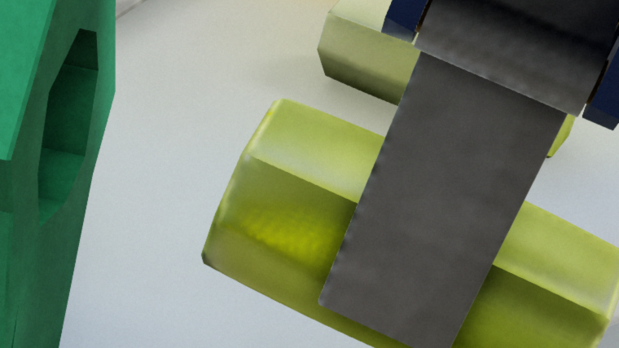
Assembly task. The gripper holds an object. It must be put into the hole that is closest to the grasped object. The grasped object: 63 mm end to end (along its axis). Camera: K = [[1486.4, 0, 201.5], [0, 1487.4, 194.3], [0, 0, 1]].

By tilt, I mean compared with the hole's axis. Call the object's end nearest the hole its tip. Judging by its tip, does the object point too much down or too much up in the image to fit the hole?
up
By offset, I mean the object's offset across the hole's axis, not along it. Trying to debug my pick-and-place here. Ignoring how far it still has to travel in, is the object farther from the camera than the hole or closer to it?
Farther
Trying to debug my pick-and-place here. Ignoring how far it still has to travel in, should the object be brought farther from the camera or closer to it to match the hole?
Closer
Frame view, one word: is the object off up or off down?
down
